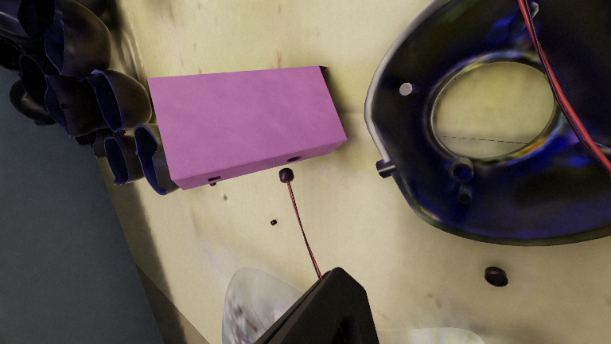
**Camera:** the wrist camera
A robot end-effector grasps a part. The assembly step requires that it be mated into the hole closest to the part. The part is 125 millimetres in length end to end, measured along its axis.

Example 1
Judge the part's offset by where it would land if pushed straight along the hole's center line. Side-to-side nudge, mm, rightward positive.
5.6 mm

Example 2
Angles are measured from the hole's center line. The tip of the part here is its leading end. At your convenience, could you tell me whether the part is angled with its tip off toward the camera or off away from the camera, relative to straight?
Away

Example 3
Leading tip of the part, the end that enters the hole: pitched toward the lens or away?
Away

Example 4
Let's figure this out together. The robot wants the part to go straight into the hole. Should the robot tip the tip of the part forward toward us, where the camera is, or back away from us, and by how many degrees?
Forward toward us, 14.9 degrees.
